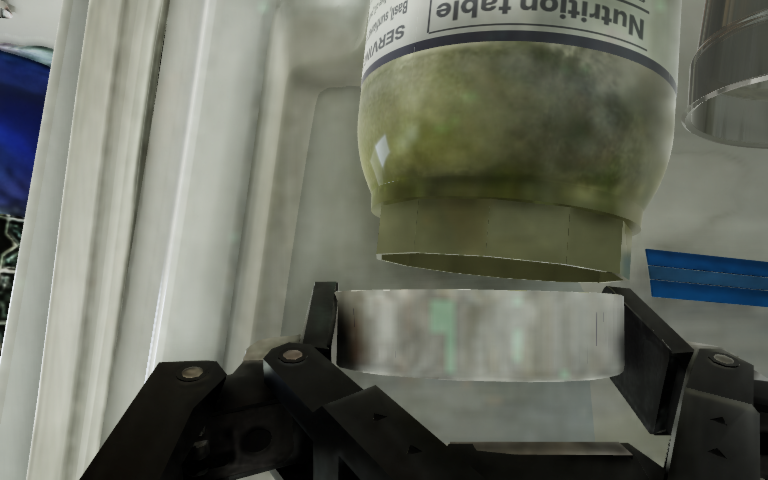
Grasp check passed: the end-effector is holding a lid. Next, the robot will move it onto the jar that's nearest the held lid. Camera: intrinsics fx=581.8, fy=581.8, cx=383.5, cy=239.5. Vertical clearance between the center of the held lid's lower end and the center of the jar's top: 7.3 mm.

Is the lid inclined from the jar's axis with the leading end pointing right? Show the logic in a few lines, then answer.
Leading end at [472, 294]
10 mm back along its center line: [472, 331]
If it were straight, that would be at [469, 331]
The difference has a component of 3.4 px right
At about 3.79 px/mm, that's 3.4 / 3.79 = 0.9 mm
Its rear end leans asin(0.9 / 10) = 5° that way, so its leading end points left
Answer: No

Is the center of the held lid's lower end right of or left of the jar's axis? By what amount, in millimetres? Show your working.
Leading end at [472, 294], jar at [495, 270]
Gap along the axis ≈ 7.3 mm
Pushed straight on, it lands at [475, 267]
Its miss has a component of 20.6 px left
Scale that way ≈ 3.71 px/mm
Offset = 20.6 / 3.71 = 5.6 mm
Answer: Left, 5.6 mm

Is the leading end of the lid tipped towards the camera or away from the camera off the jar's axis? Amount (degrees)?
0 deg

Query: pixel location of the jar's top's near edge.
[499, 260]

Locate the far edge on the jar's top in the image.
[493, 277]

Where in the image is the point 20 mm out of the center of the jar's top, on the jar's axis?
[489, 343]
